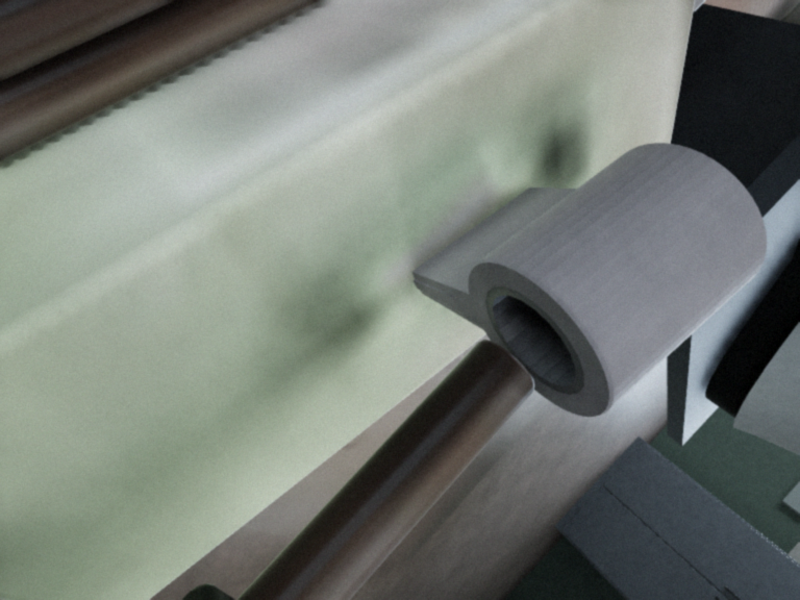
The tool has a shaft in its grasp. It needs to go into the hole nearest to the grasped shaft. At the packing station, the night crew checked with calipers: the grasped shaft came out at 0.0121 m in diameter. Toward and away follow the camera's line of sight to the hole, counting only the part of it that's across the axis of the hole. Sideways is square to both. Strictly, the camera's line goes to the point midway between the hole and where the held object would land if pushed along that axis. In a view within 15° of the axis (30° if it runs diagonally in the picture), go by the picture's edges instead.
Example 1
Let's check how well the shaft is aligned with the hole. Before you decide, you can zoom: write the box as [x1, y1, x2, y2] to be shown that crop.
[320, 220, 650, 550]
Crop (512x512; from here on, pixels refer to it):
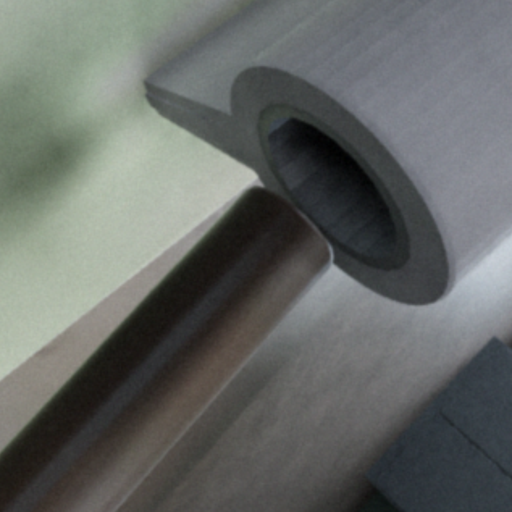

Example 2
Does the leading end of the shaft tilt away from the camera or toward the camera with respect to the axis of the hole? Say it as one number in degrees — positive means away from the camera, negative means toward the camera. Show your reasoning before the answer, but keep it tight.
If it were straight, the shaft would be seen about 70° from end-on
It's seen about 74° from end-on
Its back end leans 74 - 70 = 4° away from the camera, so its leading end points toward the camera
So: -4

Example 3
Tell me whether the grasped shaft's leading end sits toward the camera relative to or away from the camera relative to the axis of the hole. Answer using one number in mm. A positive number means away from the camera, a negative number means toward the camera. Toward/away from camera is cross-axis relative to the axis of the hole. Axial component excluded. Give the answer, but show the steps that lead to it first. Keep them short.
Leading end at (293, 221), hole at (328, 188)
Gap along the axis ≈ 3.0 mm
Pushed straight in, it lands at (313, 205)
Its miss has a component of 22.7 px away from the camera
Scale that way ≈ 3.66 px/mm
Offset = 22.7 / 3.66 = 6.2 mm
So: 6.2
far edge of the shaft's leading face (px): (281, 230)
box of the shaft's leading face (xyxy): [250, 181, 337, 261]
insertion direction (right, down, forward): [0.78, -0.57, 0.27]
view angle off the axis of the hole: 67°
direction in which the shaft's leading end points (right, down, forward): [0.69, -0.69, 0.22]
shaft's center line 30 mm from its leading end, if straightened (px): (74, 401)
